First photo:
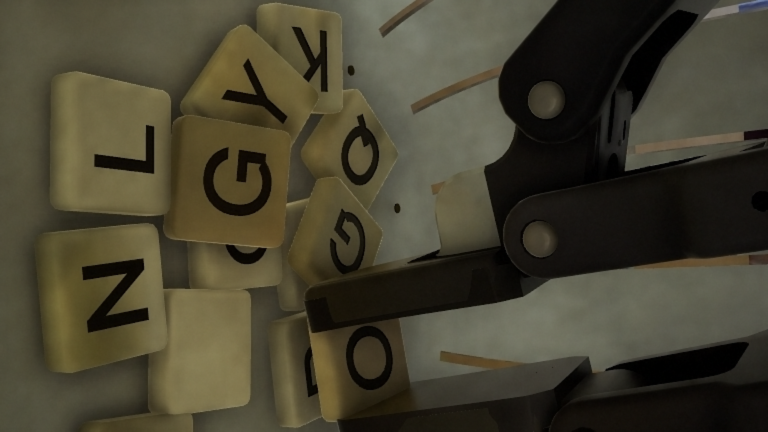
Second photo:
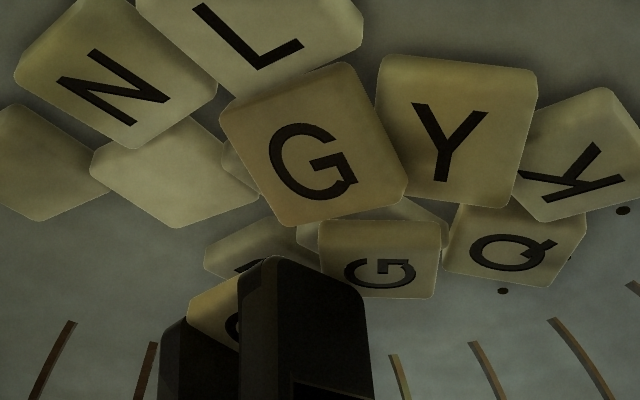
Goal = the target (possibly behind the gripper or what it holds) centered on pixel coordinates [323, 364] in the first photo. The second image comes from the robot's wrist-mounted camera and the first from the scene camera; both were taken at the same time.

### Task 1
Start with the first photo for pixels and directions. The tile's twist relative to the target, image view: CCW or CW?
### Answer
CW
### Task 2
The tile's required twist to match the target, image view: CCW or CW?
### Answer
CCW
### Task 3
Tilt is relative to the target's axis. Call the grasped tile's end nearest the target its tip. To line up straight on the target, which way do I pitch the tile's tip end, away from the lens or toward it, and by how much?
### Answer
Toward the lens, 11°
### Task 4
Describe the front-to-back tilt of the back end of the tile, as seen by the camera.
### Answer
Leaning toward the camera
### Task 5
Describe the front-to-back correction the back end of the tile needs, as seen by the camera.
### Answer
Leaning away from the camera
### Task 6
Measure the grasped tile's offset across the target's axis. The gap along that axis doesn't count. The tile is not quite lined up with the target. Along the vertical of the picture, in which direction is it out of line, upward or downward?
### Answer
Upward
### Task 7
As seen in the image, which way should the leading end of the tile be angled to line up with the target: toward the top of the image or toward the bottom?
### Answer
top
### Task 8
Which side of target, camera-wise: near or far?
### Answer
Near.
